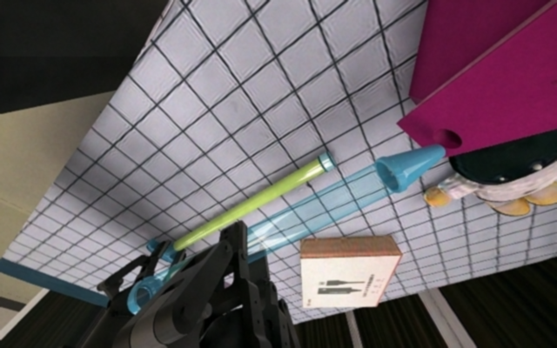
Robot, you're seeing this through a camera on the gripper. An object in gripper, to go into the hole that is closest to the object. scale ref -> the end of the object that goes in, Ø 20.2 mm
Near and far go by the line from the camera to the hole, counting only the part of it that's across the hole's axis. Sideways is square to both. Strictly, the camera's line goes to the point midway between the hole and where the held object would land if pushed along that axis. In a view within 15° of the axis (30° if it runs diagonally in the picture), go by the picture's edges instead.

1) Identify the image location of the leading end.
(439, 149)
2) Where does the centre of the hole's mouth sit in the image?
(446, 139)
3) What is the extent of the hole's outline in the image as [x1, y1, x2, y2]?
[432, 128, 462, 148]
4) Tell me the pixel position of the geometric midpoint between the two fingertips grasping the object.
(245, 243)
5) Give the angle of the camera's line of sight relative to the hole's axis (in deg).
54°
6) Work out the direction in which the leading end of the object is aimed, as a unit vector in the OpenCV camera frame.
[0.88, -0.47, -0.11]
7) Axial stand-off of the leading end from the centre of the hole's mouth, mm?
10 mm
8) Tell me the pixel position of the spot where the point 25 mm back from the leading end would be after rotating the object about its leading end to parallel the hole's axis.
(416, 169)
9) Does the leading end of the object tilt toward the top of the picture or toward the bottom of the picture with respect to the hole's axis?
Down
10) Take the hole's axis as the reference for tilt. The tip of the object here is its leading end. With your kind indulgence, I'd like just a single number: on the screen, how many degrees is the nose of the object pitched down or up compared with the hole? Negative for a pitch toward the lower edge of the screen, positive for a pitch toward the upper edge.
-14°
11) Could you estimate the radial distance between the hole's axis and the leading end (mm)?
3 mm
